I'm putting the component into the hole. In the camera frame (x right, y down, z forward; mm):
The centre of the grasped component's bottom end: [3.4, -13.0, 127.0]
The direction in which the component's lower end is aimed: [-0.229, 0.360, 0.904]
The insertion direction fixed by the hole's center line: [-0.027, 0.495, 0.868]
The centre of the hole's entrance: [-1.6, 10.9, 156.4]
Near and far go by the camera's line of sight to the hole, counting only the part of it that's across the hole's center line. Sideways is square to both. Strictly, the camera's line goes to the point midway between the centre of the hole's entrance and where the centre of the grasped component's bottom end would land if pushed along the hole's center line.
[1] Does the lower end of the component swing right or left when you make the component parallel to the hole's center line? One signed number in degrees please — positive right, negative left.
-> 12
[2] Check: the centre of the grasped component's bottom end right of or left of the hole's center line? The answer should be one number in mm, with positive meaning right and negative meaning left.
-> 3.6
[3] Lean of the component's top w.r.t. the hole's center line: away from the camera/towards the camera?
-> towards
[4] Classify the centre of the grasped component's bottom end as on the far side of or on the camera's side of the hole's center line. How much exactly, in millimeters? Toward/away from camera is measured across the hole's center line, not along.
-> far side, 6.5 mm
